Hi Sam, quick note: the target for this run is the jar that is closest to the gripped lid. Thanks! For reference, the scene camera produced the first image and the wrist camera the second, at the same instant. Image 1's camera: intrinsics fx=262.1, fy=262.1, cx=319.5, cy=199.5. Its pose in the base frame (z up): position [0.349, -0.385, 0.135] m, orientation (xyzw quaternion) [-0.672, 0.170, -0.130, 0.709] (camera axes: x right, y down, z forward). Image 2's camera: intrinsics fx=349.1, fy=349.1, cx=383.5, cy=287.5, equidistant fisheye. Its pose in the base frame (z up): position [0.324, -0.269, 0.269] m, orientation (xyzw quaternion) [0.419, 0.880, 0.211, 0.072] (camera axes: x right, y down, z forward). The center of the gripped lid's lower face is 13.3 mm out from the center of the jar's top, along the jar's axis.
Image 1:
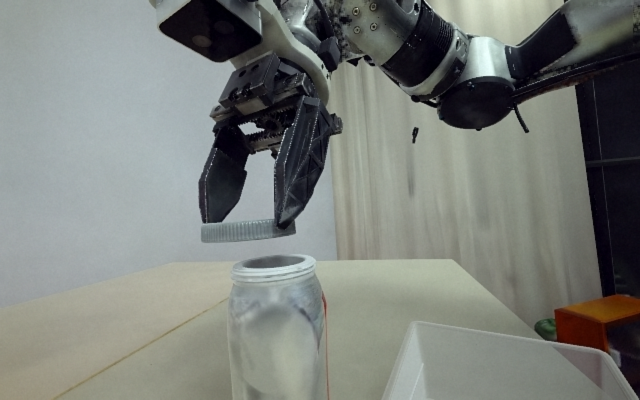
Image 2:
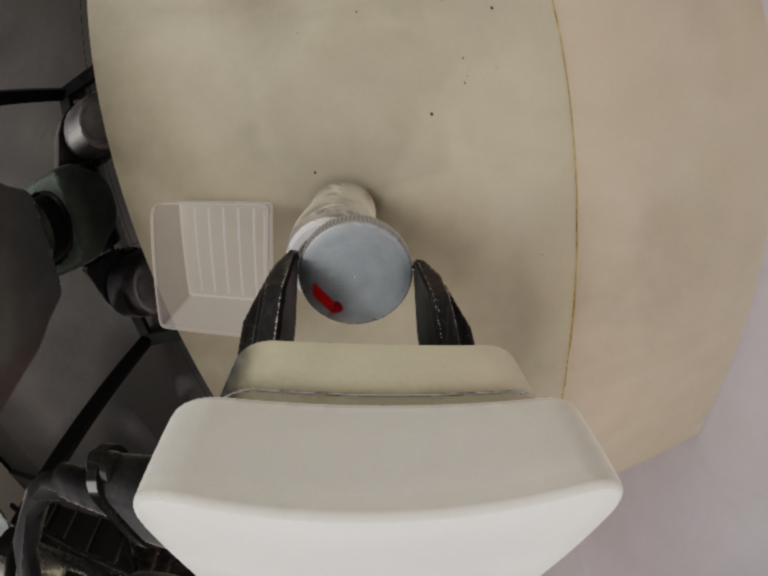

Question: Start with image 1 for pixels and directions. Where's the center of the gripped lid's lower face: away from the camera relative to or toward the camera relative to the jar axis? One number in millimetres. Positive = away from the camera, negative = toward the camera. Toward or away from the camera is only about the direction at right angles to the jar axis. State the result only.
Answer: +5.7
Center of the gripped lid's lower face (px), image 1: [250, 237]
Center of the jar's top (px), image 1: [274, 261]
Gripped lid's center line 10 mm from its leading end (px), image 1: [249, 219]
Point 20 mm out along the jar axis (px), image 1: [272, 224]
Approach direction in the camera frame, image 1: [0.07, 1.00, -0.04]
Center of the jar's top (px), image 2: [330, 264]
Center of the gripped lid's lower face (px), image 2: [355, 268]
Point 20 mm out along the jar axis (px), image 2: [326, 281]
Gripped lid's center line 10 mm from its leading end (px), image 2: [355, 277]
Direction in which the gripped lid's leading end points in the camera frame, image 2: [-0.07, -0.45, 0.89]
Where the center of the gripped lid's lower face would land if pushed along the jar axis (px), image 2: [356, 258]
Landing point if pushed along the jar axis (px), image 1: [252, 261]
